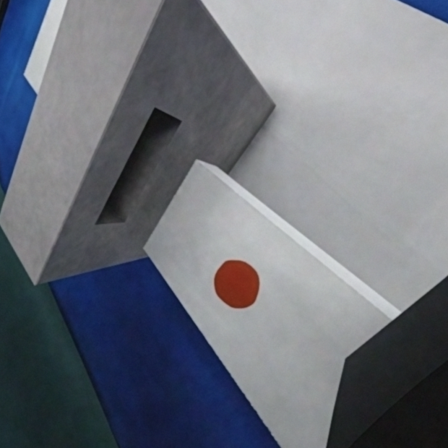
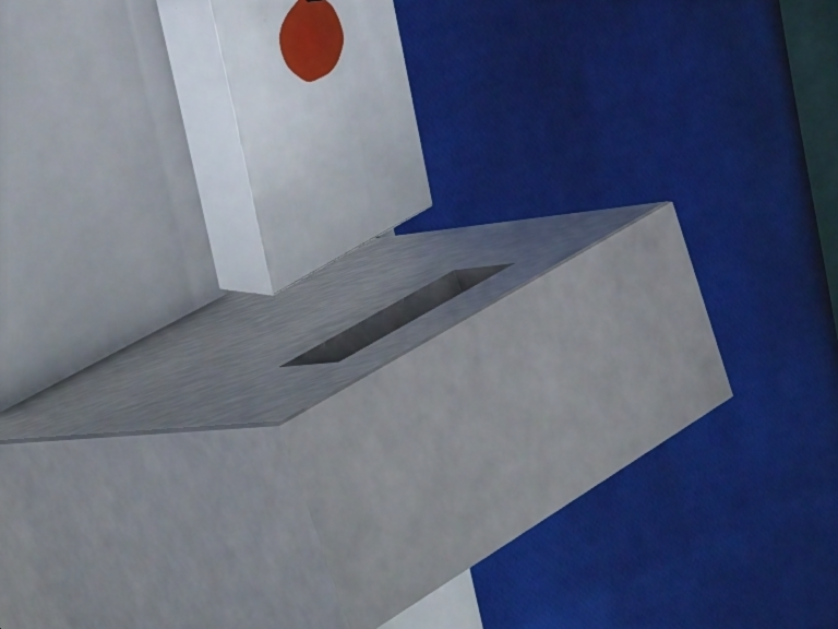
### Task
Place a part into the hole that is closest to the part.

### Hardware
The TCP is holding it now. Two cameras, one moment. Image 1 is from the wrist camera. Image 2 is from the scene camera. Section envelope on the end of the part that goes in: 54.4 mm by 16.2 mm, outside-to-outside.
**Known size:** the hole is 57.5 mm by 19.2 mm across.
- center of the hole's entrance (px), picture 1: [137, 174]
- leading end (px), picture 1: [178, 208]
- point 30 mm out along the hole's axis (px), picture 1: [182, 216]
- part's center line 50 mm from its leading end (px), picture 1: [247, 283]
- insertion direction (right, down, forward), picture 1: [-0.65, -0.63, 0.43]
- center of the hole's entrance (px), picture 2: [398, 314]
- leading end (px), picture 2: [328, 246]
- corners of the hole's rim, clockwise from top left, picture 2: [278, 367], [453, 270], [515, 263], [339, 362]
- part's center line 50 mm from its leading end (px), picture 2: [283, 32]
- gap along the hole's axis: 14.5 mm
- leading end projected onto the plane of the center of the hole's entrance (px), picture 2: [349, 307]
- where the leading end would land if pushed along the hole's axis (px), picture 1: [160, 192]
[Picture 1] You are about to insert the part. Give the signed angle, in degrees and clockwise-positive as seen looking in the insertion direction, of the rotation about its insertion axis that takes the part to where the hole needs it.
+2°
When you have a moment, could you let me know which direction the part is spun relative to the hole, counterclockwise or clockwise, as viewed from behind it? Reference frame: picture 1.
Counterclockwise
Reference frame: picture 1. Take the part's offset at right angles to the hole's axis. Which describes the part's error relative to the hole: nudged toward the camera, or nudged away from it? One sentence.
It's nudged away from the camera.
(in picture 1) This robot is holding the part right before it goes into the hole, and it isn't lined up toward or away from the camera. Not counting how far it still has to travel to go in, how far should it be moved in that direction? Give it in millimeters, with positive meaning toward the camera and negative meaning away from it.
+25.6 mm
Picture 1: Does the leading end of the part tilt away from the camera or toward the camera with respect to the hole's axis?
away
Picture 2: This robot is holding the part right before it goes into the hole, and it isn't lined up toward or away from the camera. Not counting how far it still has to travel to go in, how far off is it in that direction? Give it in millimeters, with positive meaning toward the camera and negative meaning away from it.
-23.7 mm
